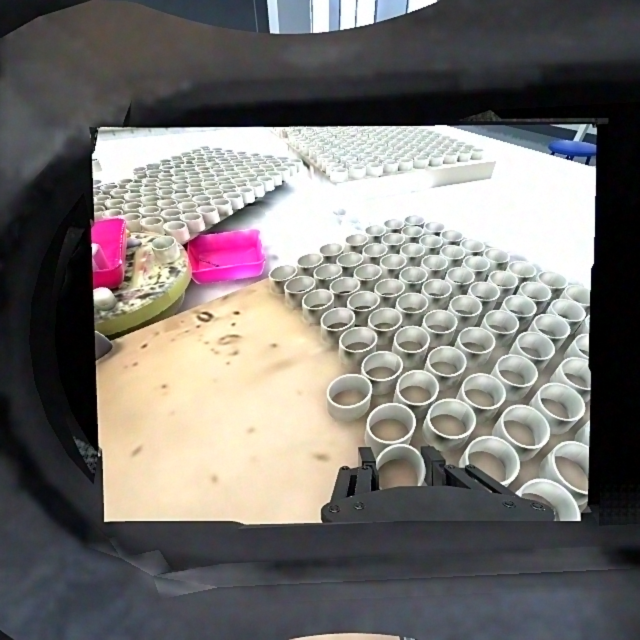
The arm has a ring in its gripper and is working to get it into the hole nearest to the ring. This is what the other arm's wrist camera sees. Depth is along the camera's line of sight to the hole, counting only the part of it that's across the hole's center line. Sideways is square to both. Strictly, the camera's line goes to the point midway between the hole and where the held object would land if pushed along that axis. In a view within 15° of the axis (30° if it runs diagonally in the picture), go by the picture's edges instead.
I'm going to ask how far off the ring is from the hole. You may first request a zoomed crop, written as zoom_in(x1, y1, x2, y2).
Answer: zoom_in(40, 120, 140, 220)
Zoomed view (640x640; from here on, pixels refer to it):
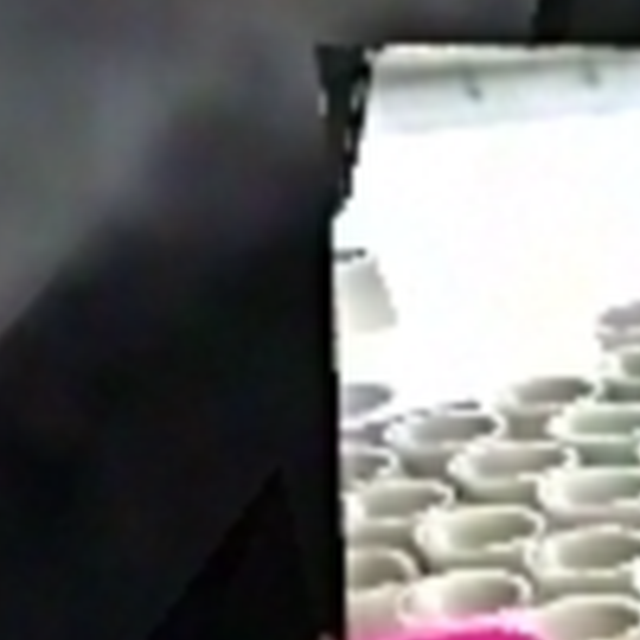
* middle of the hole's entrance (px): [335, 400]
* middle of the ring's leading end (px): [344, 326]
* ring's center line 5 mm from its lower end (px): [336, 307]
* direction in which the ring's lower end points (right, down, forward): [0.00, 0.81, 0.59]
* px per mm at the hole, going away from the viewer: 1.0
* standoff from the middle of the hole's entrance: 20 mm
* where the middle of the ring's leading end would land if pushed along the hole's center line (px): [376, 398]
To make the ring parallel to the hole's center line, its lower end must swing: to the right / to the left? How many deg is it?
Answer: right, 3.4°
